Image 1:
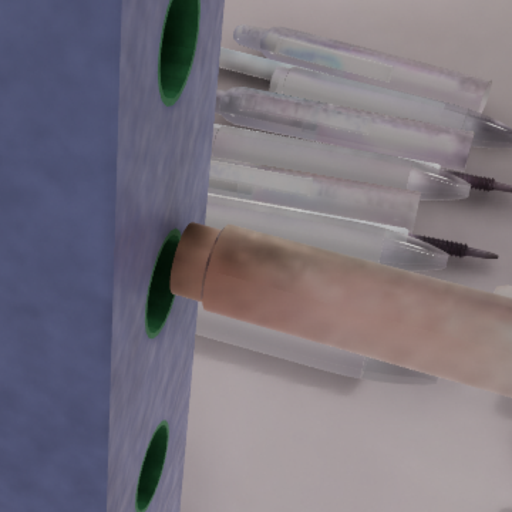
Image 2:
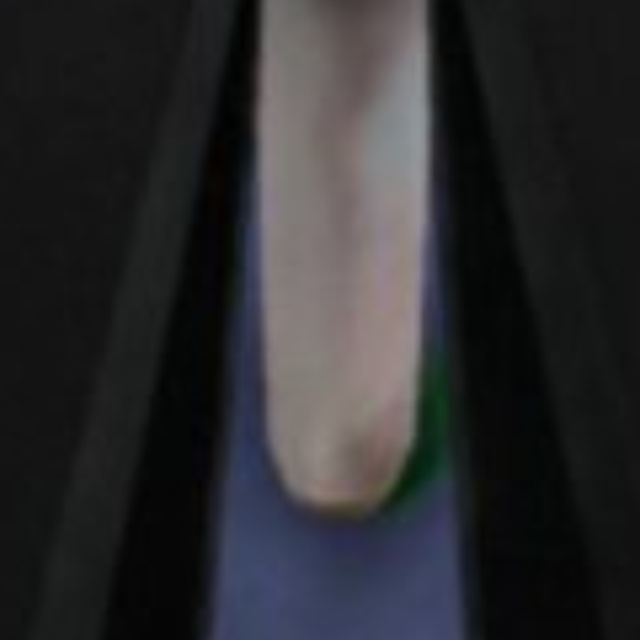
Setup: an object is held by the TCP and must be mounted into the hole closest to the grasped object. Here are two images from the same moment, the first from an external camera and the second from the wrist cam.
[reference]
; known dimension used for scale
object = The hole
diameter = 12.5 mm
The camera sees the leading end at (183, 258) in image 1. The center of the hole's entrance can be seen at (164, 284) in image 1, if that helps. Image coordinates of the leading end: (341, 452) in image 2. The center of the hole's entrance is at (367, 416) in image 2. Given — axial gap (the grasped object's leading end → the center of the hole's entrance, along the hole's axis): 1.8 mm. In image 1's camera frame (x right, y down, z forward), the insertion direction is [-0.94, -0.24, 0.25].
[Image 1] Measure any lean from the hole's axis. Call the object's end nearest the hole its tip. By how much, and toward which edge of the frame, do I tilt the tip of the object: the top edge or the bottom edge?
2° toward the bottom edge
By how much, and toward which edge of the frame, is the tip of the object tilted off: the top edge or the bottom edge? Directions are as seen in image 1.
2° toward the top edge
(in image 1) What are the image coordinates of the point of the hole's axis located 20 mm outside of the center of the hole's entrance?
(321, 320)
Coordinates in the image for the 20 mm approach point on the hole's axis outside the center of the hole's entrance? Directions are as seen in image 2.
(363, 276)
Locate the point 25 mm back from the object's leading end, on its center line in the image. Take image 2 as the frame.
(343, 259)
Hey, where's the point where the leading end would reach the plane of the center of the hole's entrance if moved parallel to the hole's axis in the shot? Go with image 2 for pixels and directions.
(341, 463)
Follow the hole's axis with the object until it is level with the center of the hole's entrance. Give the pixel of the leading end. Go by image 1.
(169, 255)
